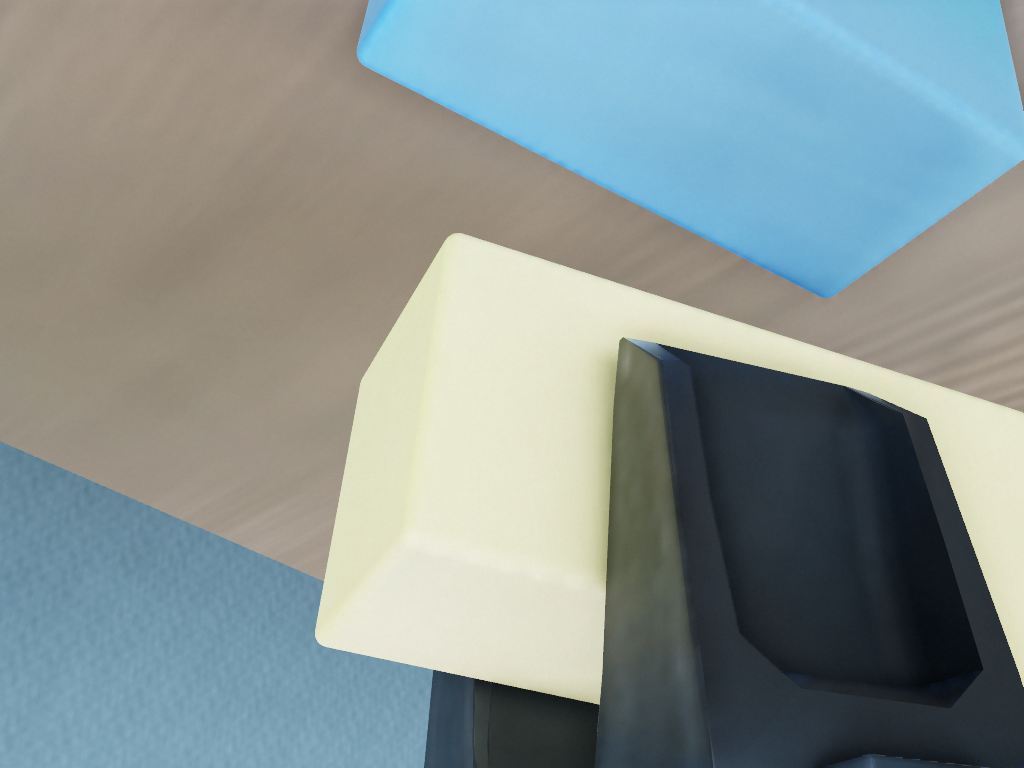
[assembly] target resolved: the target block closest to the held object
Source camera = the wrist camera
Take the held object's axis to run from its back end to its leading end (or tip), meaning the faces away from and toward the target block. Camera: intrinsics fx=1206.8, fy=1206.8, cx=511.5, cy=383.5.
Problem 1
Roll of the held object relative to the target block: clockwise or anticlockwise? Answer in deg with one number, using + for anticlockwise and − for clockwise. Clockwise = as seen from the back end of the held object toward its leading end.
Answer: +9
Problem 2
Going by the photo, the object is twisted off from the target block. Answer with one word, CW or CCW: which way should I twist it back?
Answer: CW
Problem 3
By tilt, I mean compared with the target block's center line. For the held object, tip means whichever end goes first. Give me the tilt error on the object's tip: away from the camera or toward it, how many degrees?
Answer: Toward the camera, 4°
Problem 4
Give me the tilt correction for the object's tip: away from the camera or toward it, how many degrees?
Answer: Away from the camera, 4°
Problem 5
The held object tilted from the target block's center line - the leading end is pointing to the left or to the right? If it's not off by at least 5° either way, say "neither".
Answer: neither
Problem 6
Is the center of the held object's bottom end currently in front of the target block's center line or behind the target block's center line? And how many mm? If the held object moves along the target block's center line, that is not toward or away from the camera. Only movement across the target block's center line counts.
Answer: 20.6 mm behind
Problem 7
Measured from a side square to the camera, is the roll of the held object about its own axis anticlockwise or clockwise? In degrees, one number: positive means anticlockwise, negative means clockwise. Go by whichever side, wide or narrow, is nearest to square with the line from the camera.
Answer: -28
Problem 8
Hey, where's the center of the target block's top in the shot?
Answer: (696, 110)
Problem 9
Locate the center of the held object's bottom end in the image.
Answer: (687, 393)
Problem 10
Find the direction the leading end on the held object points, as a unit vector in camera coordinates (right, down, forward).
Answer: [0.09, -0.86, 0.51]
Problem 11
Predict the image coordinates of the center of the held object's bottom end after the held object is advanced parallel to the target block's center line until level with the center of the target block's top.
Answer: (689, 251)
